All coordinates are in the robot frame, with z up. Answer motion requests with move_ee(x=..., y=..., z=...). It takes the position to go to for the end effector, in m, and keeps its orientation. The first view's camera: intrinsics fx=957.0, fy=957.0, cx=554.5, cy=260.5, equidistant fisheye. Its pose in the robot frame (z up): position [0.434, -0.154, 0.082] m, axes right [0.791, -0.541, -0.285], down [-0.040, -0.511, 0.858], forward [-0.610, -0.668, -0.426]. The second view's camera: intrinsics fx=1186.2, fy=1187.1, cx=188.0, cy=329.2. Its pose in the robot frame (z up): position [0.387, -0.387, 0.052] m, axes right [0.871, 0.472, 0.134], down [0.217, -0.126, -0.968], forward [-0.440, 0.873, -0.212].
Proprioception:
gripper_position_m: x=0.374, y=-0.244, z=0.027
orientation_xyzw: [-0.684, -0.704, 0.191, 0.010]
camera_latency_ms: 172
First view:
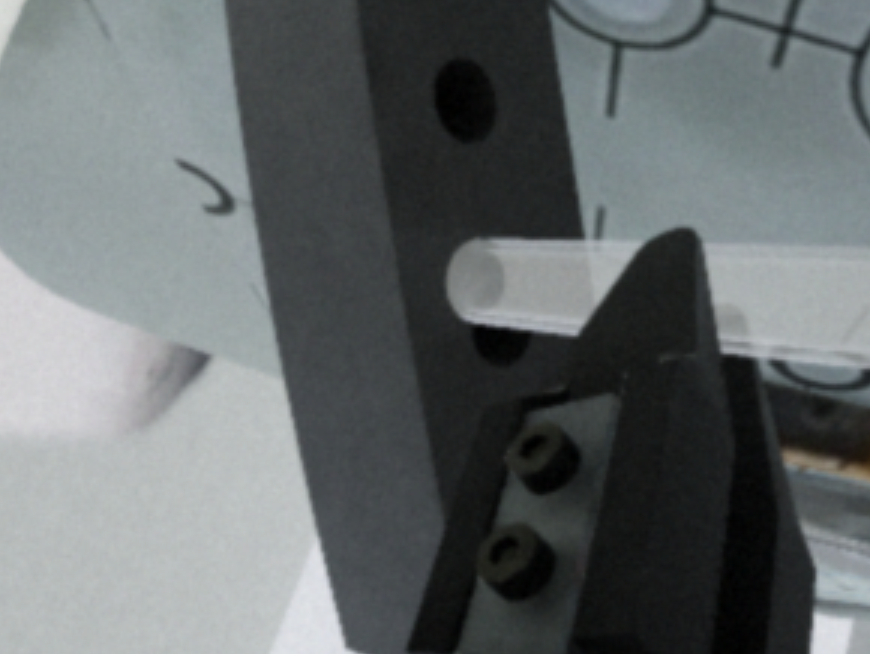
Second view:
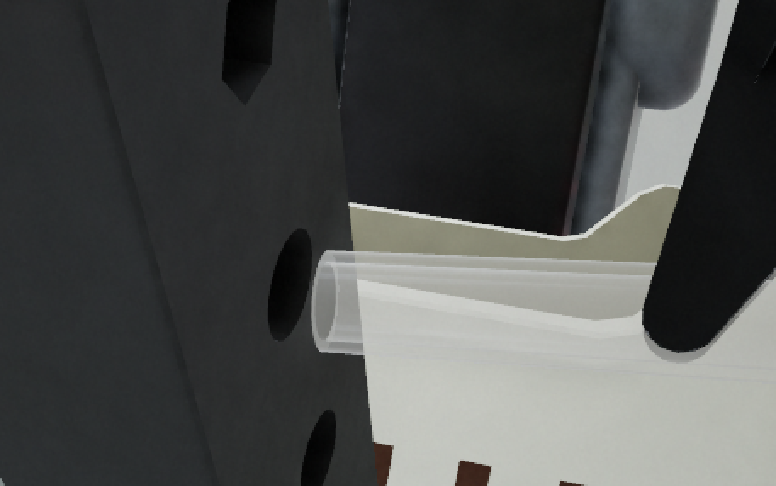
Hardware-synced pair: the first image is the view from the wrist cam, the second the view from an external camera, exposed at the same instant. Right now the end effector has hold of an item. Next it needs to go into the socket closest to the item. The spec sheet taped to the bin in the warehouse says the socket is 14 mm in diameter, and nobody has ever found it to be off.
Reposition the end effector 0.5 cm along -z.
move_ee(x=0.374, y=-0.244, z=0.022)
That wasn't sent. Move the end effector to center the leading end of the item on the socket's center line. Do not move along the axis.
move_ee(x=0.374, y=-0.253, z=0.030)
